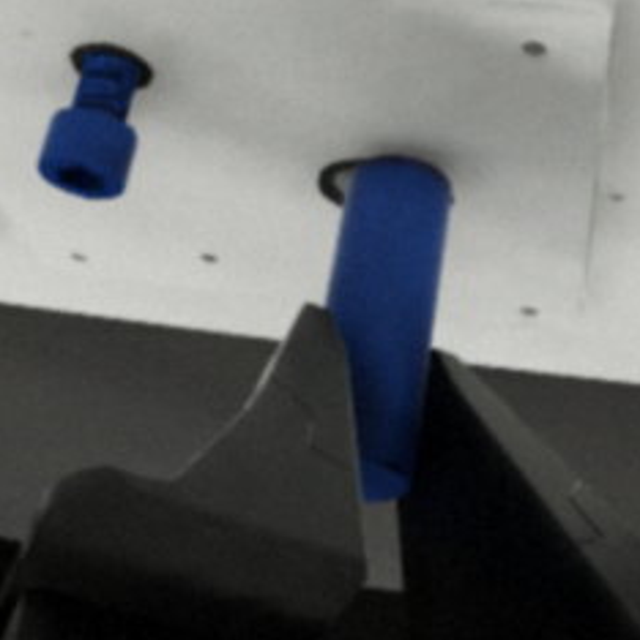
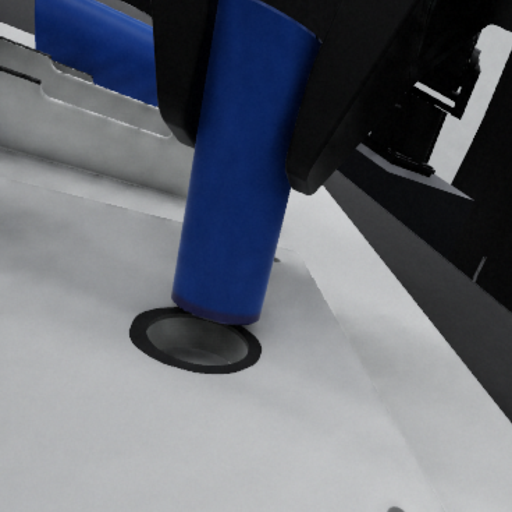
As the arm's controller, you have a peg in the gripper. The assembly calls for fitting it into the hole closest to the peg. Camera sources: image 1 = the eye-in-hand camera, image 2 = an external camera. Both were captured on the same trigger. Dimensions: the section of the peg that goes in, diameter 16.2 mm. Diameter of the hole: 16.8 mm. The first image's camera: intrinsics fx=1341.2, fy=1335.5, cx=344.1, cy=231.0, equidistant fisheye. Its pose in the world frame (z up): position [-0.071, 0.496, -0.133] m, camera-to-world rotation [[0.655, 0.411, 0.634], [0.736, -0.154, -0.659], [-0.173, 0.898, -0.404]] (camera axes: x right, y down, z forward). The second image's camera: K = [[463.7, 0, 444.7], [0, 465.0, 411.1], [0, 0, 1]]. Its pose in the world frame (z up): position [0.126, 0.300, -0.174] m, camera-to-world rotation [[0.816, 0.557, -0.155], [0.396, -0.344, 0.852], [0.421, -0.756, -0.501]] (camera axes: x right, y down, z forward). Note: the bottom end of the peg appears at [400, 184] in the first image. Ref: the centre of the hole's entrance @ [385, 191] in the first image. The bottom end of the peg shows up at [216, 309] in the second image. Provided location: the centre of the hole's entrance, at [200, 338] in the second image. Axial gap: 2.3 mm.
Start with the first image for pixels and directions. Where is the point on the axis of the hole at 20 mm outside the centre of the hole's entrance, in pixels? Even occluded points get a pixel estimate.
[364, 305]
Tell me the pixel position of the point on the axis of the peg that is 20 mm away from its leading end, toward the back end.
[382, 294]
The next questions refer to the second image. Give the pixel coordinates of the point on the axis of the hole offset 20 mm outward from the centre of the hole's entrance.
[219, 237]
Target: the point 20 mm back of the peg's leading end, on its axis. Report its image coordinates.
[237, 207]
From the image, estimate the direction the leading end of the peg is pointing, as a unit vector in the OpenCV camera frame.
[-0.37, 0.85, 0.37]
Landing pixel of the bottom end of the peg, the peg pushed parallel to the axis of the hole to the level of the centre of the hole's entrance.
[214, 319]
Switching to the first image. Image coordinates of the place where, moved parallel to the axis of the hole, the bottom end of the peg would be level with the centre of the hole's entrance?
[403, 170]
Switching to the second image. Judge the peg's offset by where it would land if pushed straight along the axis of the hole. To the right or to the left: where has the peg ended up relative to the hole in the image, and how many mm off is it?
To the right, 2 mm
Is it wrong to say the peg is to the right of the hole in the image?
No
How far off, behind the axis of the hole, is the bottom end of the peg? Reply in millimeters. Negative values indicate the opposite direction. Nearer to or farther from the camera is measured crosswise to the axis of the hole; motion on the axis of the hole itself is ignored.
8
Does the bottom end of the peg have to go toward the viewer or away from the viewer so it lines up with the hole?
Toward
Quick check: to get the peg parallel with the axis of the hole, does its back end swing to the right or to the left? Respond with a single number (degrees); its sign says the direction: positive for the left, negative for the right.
0.0
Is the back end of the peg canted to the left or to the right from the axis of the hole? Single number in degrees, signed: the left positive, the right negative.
0.0
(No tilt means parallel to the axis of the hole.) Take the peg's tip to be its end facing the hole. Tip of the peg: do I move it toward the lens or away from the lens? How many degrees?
Away from the lens, 9.4°
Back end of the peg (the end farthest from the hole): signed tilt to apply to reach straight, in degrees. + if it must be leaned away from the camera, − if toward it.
-9.4°
